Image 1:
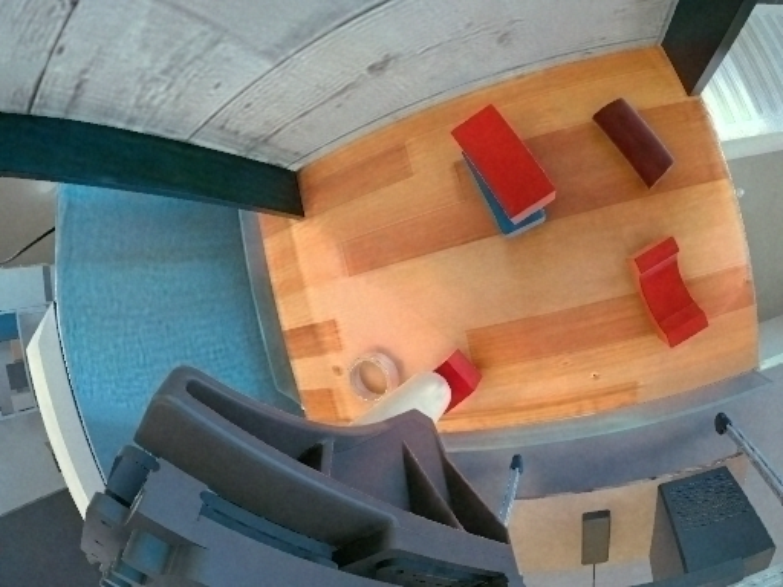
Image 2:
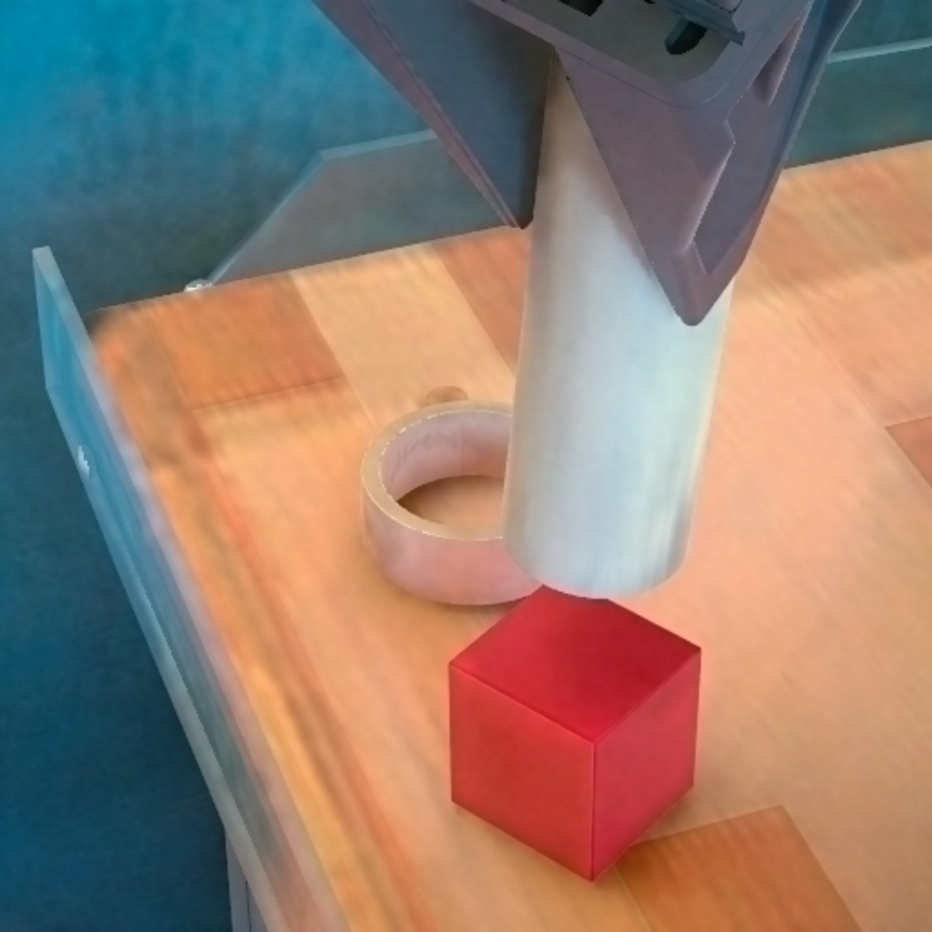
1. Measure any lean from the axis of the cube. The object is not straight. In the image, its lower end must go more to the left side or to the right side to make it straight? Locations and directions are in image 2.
right

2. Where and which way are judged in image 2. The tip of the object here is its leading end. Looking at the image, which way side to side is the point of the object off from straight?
Left

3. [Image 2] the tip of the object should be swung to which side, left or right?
right

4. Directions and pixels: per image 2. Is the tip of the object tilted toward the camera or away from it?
away

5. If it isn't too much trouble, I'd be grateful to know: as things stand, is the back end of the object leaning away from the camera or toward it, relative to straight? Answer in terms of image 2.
Toward

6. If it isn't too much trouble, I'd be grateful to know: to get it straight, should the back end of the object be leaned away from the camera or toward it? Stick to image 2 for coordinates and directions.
Away

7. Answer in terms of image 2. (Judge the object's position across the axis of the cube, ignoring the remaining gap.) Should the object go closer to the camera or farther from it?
Closer

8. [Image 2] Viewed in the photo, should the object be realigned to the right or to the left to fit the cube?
Left
